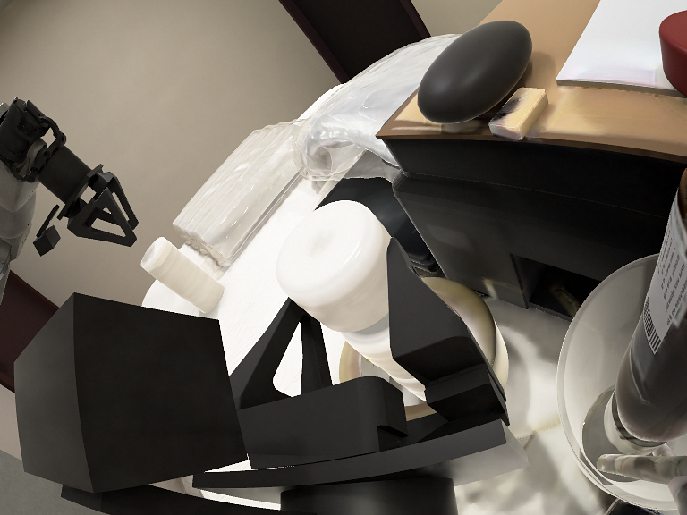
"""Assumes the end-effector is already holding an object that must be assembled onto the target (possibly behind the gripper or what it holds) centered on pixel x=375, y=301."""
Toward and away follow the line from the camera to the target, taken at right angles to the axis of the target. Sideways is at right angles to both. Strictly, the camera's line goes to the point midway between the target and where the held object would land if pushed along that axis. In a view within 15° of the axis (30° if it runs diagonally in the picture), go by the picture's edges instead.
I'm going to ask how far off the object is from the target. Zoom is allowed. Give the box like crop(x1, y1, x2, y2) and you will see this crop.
crop(280, 200, 470, 390)
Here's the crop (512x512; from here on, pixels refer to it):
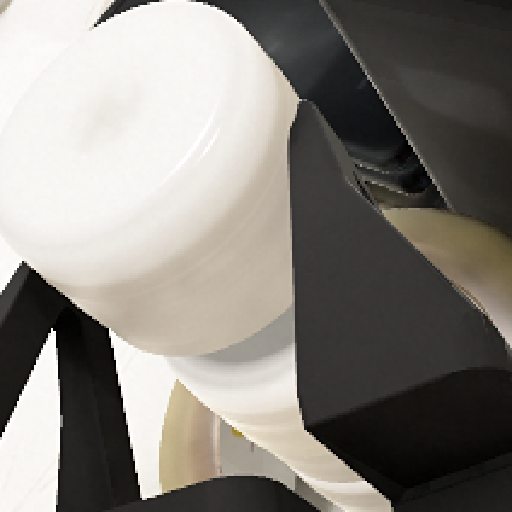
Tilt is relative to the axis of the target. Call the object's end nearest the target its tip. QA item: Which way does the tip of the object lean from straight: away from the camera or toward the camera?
The tip leans 3° away from the camera.
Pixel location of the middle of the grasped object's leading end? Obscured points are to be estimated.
x=211, y=224
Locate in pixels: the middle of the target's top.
x=256, y=272
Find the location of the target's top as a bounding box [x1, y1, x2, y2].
[153, 169, 370, 385]
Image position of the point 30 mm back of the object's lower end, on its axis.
x=119, y=130
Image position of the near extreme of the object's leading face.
x=290, y=306
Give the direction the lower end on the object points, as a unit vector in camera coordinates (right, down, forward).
[0.53, 0.56, 0.64]
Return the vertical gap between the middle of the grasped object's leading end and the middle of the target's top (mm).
17.7 mm
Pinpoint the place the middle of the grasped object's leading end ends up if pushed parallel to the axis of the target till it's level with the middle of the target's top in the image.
x=257, y=272
